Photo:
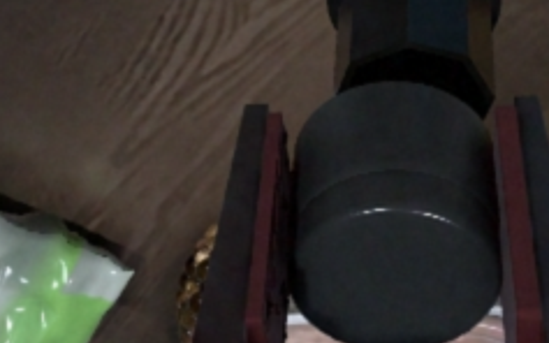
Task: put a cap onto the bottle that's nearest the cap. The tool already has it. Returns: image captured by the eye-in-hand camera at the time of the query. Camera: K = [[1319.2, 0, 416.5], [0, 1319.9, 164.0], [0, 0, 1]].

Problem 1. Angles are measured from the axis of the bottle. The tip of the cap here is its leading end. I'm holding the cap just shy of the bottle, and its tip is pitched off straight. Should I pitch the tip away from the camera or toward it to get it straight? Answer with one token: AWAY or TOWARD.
TOWARD

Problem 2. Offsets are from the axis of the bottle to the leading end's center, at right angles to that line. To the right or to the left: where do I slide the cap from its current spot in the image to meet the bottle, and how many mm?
To the right, 3 mm

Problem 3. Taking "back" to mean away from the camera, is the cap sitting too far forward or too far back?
too far back

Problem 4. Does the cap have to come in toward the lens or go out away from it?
in
